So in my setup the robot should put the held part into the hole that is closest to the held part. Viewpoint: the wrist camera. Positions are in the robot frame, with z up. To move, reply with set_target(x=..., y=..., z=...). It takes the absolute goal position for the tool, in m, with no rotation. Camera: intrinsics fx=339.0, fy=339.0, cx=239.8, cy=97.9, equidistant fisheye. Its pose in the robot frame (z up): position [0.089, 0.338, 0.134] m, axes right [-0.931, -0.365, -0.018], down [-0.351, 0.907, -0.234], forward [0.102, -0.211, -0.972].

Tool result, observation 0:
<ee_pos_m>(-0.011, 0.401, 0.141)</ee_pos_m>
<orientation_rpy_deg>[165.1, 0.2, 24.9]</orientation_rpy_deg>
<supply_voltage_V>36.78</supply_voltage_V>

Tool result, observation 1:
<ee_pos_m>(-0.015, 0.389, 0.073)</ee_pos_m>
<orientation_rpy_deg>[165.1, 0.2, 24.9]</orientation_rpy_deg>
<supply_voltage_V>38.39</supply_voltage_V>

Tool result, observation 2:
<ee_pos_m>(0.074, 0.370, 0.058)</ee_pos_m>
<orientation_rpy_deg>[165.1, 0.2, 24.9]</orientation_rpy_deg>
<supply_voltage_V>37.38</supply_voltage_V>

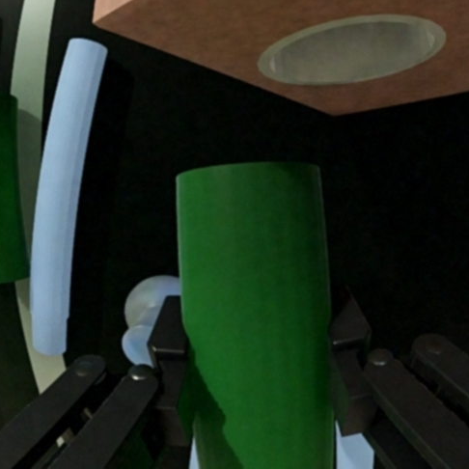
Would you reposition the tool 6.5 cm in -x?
set_target(x=0.009, y=0.370, z=0.058)
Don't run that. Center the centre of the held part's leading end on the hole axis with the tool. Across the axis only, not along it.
set_target(x=0.053, y=0.360, z=0.067)
